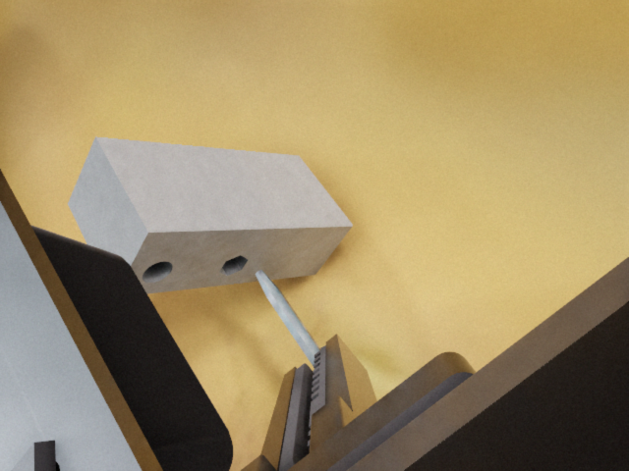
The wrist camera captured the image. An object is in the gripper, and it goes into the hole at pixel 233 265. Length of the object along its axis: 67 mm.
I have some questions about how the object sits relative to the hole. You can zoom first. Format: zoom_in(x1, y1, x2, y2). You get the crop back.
zoom_in(190, 240, 330, 380)
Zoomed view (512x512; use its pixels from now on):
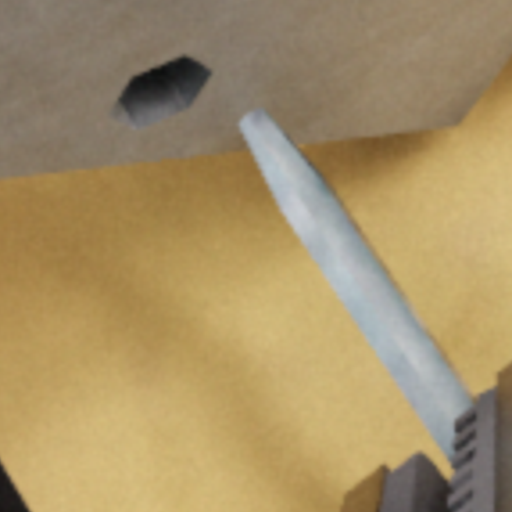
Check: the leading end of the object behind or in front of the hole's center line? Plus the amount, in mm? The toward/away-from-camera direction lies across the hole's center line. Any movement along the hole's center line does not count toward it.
Behind, 8.0 mm
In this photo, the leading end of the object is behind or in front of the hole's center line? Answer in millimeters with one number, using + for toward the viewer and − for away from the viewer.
-8.0
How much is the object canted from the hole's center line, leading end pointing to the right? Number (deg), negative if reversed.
-1.4
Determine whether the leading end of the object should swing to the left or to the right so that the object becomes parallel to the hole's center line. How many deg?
Right, 1.4°
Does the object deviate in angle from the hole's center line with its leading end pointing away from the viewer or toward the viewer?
Toward
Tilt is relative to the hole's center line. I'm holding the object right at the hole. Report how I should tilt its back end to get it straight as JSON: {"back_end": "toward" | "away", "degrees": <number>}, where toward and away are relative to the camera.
{"back_end": "toward", "degrees": 4.5}
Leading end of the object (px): (252, 117)
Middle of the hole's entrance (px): (161, 93)
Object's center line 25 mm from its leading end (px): (430, 381)
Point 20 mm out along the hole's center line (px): (293, 307)
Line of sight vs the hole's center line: 60.5°
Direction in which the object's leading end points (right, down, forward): [-0.55, -0.74, 0.39]
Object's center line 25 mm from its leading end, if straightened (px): (419, 379)
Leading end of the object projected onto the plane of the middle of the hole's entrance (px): (242, 102)
